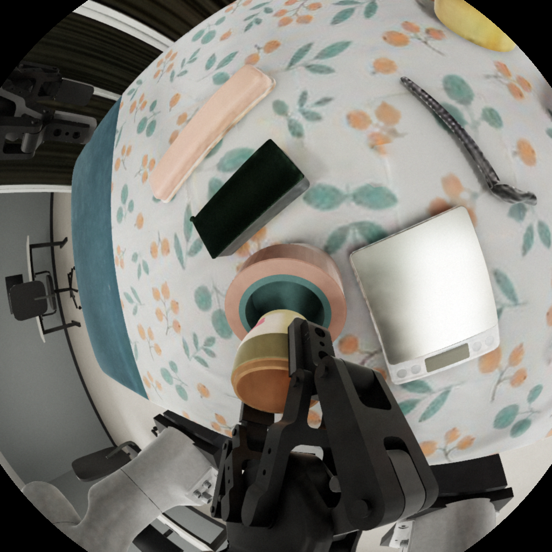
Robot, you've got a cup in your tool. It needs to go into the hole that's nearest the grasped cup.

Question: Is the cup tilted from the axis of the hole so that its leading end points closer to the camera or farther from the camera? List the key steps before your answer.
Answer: If it were straight, the cup would be seen about 40° from end-on
It's seen about 42° from end-on
Its rear end leans 42 - 40 = 2° farther from the camera, so its leading end points closer to the camera
Answer: closer
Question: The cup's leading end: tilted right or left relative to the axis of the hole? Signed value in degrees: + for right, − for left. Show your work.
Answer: Leading end at [283, 330]
50 mm back along its center line: [278, 385]
If it were straight, that would be at [275, 383]
The difference has a component of 3.1 px right
At about 1.72 px/mm, that's 3.1 / 1.72 = 1.8 mm
Its rear end leans asin(1.8 / 50) = 2° that way, so its leading end points left
Answer: -2
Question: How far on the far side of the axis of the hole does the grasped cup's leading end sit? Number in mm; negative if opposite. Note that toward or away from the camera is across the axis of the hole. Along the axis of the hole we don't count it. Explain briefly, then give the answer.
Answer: Leading end at [283, 330], hole at [284, 316]
Gap along the axis ≈ 3.0 mm
Pushed straight in, it lands at [283, 327]
Its miss has a component of 11.1 px farther from the camera
Scale that way ≈ 1.06 px/mm
Offset = 11.1 / 1.06 = 10.5 mm
Answer: 10.5
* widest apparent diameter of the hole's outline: 80 px
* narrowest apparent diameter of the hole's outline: 64 px
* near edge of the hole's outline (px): [289, 281]
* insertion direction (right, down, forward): [0.12, -0.44, 0.89]
